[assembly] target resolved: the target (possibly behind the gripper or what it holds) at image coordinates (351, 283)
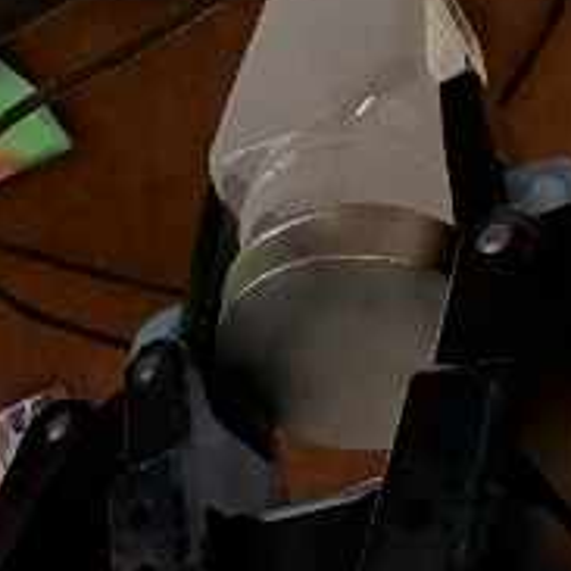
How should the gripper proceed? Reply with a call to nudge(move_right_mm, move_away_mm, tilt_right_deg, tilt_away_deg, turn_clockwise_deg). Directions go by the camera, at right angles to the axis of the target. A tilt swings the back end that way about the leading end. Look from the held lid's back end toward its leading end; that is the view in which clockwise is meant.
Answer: nudge(-2.5, -2.8, 1, -6, 0)
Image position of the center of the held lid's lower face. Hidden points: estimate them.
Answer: (366, 313)
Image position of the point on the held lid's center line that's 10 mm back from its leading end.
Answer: (362, 362)
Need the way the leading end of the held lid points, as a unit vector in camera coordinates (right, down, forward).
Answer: [0.11, -0.59, 0.80]
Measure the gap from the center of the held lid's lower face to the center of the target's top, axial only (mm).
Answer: 3.9
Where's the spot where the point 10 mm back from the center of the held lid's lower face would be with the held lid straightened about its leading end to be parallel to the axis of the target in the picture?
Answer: (364, 357)
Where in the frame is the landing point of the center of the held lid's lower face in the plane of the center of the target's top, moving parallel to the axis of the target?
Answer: (367, 298)
